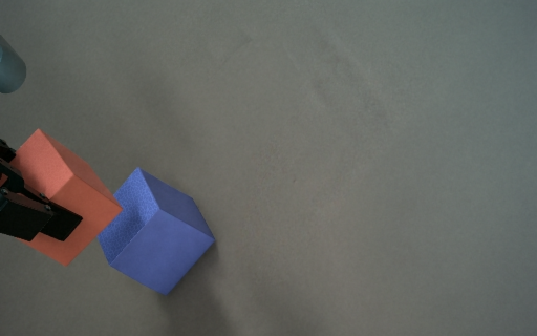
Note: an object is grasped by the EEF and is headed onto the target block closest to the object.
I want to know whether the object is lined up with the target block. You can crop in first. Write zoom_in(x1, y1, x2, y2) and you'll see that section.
zoom_in(0, 106, 230, 336)
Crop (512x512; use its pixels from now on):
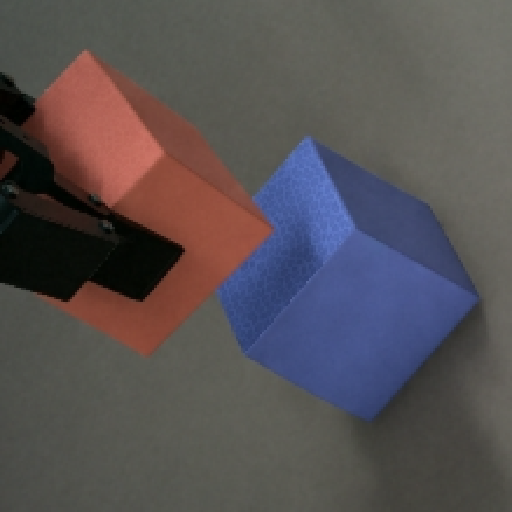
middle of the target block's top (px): (274, 242)
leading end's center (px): (172, 242)
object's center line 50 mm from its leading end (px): (77, 179)
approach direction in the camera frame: [0.68, 0.43, 0.60]
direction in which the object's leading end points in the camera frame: [0.49, 0.43, 0.76]
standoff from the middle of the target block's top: 44 mm
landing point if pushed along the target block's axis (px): (270, 295)
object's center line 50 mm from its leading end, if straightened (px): (53, 178)

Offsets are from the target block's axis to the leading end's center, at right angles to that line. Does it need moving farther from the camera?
Yes.

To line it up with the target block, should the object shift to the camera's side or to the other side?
the other side

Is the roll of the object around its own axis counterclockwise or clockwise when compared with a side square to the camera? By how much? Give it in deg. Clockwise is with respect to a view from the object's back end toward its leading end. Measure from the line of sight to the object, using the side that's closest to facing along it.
clockwise, 14.5 degrees

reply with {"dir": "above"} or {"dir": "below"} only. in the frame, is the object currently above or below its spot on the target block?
{"dir": "below"}

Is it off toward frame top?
No

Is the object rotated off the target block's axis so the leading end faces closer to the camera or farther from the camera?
farther

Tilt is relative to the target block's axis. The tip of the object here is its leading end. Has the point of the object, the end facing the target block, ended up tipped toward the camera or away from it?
Away from it

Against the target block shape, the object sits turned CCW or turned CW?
CCW

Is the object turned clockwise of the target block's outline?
No.
